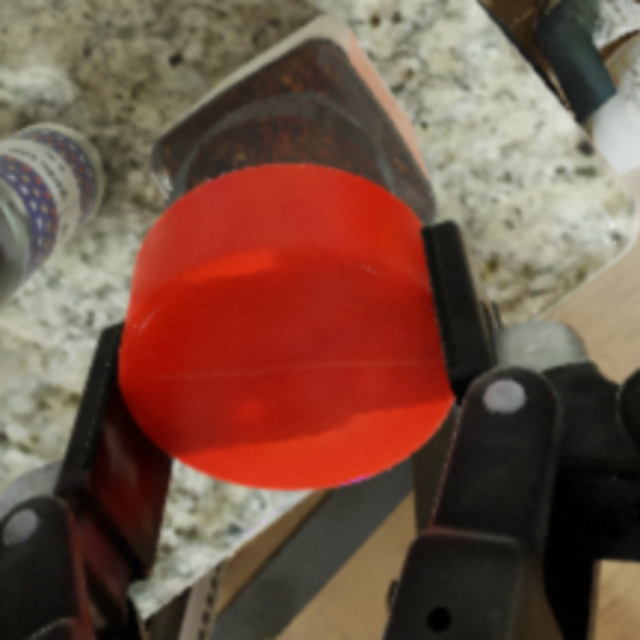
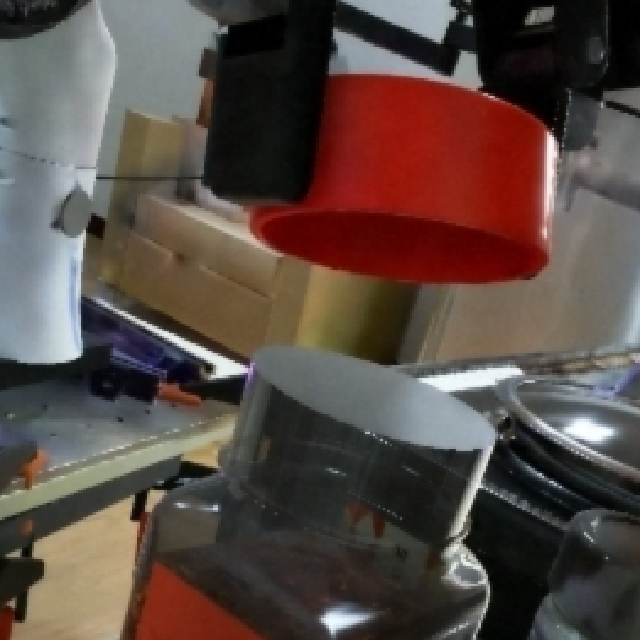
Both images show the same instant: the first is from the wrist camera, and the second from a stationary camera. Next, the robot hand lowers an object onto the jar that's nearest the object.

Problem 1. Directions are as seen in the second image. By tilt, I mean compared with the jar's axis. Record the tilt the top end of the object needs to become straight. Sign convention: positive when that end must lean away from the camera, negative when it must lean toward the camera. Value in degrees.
-19°

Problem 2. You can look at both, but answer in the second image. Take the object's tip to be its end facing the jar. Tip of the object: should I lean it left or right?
Left.

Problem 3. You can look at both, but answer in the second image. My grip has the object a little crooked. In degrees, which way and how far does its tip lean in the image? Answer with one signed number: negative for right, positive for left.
-12°

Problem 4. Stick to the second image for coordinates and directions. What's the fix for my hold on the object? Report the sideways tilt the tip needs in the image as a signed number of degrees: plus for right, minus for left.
-12°

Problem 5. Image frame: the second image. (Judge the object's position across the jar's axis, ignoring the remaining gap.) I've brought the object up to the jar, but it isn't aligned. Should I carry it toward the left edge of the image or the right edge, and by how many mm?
The right edge, 3.8 mm

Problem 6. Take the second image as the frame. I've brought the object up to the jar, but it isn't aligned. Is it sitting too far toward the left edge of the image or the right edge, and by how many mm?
The left edge, 3.8 mm

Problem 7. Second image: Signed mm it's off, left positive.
3.8 mm
